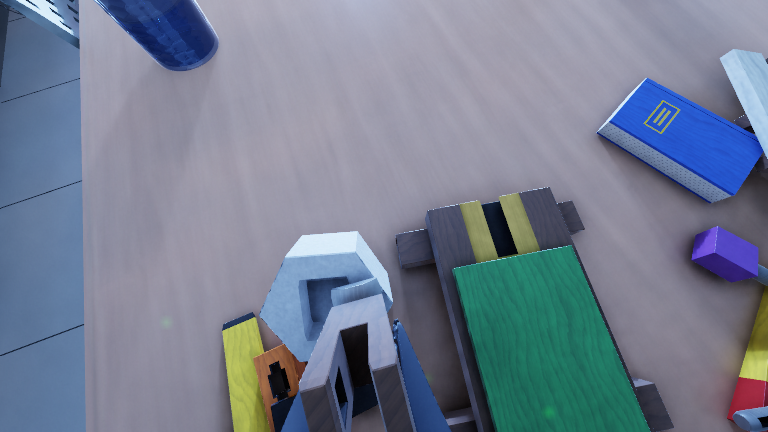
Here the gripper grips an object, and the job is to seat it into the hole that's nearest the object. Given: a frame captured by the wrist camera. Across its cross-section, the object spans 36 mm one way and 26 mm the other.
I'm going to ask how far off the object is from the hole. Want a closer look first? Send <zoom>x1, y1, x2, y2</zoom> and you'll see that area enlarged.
<zoom>220, 192, 460, 432</zoom>
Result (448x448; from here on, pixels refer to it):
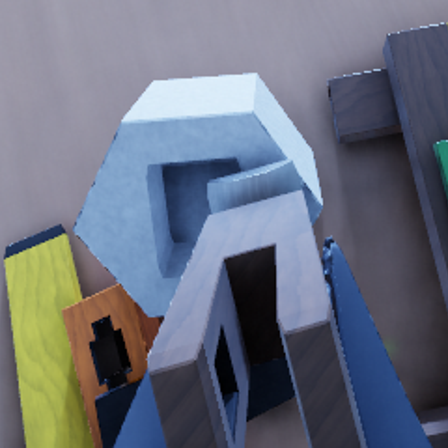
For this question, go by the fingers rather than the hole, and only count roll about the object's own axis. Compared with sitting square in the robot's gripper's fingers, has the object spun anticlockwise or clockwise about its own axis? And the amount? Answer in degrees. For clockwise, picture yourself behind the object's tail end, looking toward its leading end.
Anticlockwise, 13°
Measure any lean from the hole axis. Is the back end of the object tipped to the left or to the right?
left
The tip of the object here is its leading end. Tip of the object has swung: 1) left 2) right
2
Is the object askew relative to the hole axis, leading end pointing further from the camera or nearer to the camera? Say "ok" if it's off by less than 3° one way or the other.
Further
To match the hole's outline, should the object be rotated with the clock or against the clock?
with
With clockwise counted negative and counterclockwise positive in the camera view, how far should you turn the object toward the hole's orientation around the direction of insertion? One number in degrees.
-10°
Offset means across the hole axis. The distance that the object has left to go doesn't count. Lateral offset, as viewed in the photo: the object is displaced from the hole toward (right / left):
Right
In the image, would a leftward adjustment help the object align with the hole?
Yes
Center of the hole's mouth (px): [198, 219]
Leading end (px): [265, 229]
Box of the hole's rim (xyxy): [144, 156, 250, 278]
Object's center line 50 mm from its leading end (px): [262, 313]
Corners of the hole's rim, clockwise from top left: [144, 164], [239, 156], [250, 270], [159, 278]
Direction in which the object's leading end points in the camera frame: [-0.07, 0.04, 1.00]
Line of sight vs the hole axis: 31°
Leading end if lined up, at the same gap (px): [195, 231]
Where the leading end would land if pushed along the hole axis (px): [265, 217]
